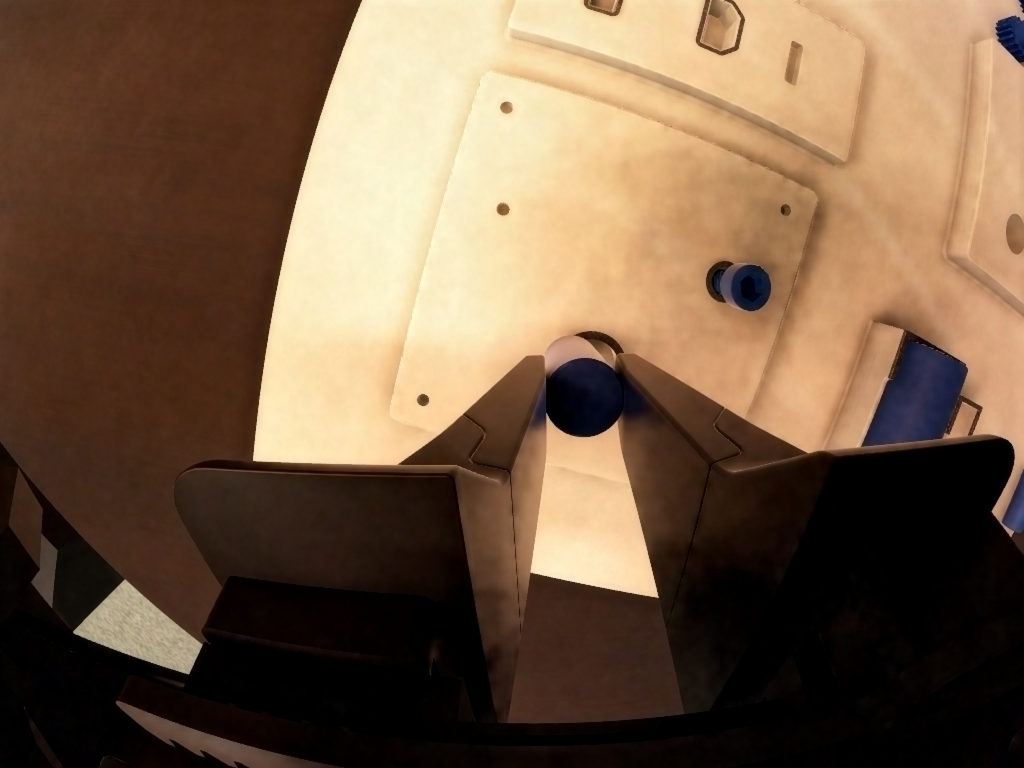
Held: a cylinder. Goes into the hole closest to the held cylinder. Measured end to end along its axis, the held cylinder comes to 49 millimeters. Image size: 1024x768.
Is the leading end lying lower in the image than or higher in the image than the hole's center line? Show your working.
Leading end at [570, 362], hole at [590, 367]
Gap along the axis ≈ 3.0 mm
Pushed straight in, it lands at [569, 360]
Its miss has a component of 7.2 px up in the image
Scale that way ≈ 3.3 px/mm
Offset = 7.2 / 3.3 = 2.2 mm
Final answer: higher
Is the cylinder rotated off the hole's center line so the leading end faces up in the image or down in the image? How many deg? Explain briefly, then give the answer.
Leading end at [570, 362]
30 mm back along its center line: [578, 381]
If it were straight, that would be at [583, 390]
The difference has a component of 9.8 px up in the image
At about 4.17 px/mm, that's 9.8 / 4.17 = 2.4 mm
Its back end leans asin(2.4 / 30) = 5° that way, so its leading end points down in the image
Final answer: down, 5°
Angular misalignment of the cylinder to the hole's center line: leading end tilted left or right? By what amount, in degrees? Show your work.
Leading end at [570, 362]
30 mm back along its center line: [578, 381]
If it were straight, that would be at [583, 390]
The difference has a component of 5.6 px left
At about 4.27 px/mm, that's 5.6 / 4.27 = 1.3 mm
Its back end leans asin(1.3 / 30) = 2° that way, so its leading end points right
Final answer: right, 2°
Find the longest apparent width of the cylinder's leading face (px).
55 px
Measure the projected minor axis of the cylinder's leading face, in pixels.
54 px
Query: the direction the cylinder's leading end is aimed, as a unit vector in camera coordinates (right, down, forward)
[0.05, -0.18, 0.98]
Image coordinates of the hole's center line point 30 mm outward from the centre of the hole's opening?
[607, 396]
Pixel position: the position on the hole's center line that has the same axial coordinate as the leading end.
[591, 370]
